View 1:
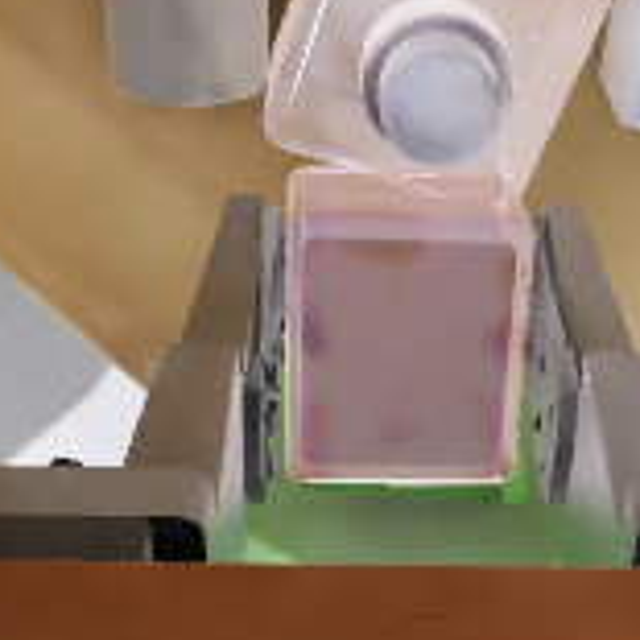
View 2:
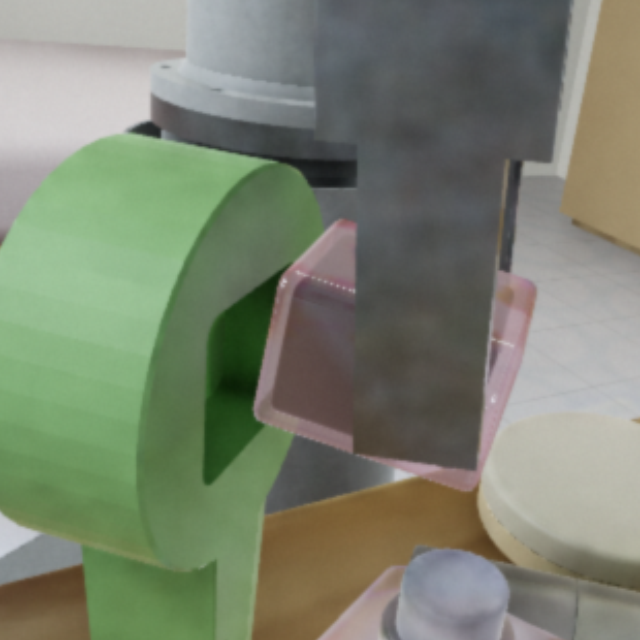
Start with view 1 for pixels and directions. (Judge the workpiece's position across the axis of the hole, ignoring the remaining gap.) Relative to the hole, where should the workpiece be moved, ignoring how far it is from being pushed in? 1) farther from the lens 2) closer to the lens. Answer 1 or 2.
1

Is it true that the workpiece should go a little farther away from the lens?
Yes

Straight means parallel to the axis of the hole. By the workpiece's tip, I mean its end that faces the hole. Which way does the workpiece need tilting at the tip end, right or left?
Left

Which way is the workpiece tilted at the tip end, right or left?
Right

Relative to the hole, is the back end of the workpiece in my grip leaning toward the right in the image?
No

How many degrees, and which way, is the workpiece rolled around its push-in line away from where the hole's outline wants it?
2° counterclockwise.

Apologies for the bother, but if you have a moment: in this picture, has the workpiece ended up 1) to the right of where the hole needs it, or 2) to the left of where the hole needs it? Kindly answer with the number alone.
2

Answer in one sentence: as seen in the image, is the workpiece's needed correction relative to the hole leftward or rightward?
Its needed correction is rightward.

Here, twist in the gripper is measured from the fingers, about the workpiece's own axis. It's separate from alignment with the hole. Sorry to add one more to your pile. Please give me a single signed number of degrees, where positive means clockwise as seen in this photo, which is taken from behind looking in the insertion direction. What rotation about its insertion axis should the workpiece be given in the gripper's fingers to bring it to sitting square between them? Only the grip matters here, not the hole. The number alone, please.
3

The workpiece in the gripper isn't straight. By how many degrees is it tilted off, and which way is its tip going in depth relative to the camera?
7°, tip toward the camera

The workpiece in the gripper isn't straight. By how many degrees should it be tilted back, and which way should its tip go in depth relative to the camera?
7°, tip away from the camera
